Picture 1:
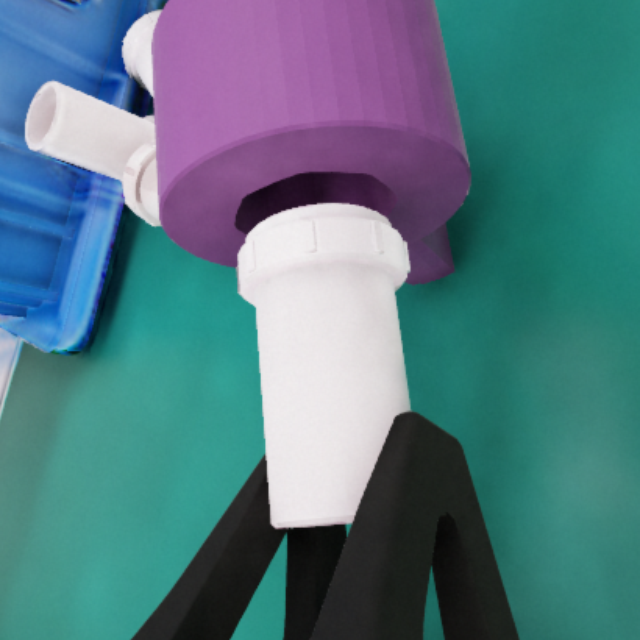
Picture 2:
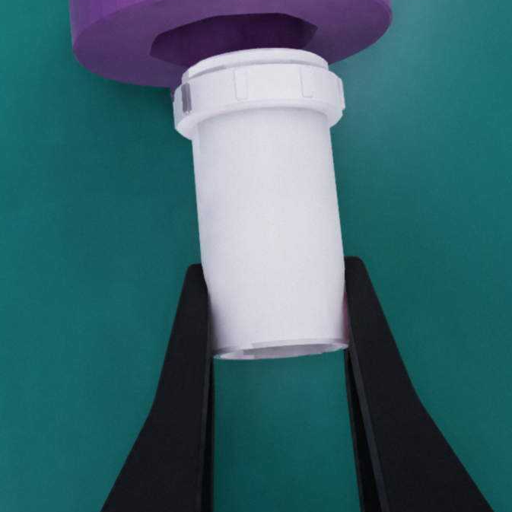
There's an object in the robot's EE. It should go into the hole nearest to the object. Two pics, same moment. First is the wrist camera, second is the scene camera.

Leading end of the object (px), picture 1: (318, 234)
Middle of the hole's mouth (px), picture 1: (315, 213)
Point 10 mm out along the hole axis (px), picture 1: (321, 260)
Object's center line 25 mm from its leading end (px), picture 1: (332, 368)
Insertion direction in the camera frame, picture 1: [-0.10, -0.94, 0.33]
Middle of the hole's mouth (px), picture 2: (232, 41)
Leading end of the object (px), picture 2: (254, 69)
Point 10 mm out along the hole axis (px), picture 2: (238, 93)
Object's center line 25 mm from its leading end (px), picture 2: (267, 205)
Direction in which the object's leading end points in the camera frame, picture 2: [-0.07, -0.95, 0.31]
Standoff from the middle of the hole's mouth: 7.0 mm
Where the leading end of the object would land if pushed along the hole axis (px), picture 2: (250, 33)
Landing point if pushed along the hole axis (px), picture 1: (313, 200)
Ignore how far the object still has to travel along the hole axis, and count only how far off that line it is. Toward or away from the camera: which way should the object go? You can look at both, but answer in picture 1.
Away from the camera
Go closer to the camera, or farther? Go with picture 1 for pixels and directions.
Farther.
